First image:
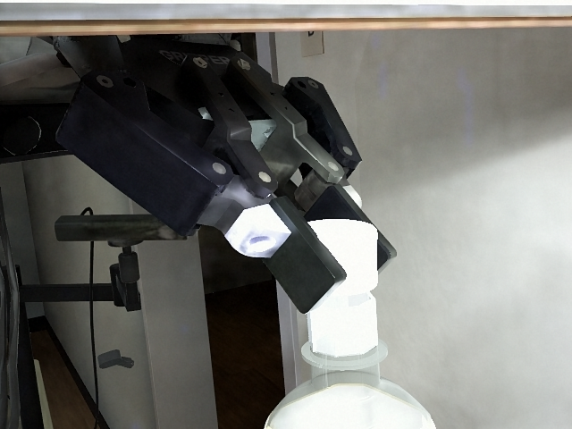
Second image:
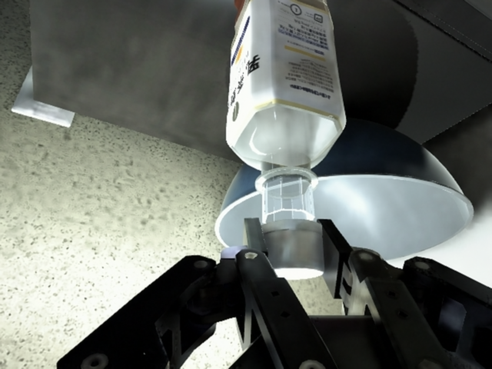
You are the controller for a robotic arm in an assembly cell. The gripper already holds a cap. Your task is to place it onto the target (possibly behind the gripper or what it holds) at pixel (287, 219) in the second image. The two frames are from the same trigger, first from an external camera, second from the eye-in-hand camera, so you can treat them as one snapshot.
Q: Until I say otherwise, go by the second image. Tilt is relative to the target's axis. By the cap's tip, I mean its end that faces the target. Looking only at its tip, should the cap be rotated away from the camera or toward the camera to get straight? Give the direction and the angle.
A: Away from the camera, 4°
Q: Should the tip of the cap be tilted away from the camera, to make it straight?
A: Yes
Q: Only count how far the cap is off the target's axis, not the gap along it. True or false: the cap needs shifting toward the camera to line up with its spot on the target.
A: False
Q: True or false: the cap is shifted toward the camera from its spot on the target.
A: True
